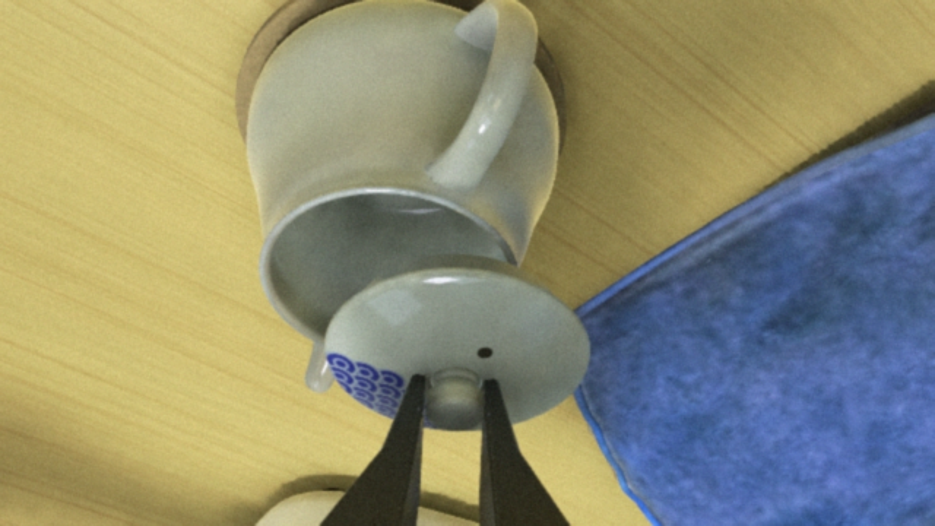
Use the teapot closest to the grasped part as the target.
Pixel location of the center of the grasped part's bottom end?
(458, 321)
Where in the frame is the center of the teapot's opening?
(390, 284)
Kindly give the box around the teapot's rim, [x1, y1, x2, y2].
[268, 196, 511, 358]
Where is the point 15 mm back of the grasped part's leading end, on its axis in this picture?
(456, 371)
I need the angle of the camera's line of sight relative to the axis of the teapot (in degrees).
49
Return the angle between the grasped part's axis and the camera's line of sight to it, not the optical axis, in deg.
51
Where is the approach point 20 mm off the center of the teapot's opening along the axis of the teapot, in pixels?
(383, 351)
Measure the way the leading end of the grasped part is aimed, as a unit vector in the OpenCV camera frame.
[0.02, -0.74, 0.68]
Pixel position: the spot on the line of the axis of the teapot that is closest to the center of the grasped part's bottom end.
(389, 287)
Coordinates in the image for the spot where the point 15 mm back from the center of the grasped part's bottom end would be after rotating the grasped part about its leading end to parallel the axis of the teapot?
(456, 371)
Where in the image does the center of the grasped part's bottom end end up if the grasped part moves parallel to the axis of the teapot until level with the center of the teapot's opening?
(458, 319)
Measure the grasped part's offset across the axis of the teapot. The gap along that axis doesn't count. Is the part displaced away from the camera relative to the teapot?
Yes
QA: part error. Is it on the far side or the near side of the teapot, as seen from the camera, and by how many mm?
Far side, 11.2 mm
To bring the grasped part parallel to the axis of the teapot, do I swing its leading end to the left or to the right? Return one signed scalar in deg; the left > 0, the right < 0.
0
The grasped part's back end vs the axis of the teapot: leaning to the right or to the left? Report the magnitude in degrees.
0 deg
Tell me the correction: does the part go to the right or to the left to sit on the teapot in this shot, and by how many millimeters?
To the left, 17.2 millimeters
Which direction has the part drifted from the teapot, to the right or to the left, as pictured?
It has drifted to the right.
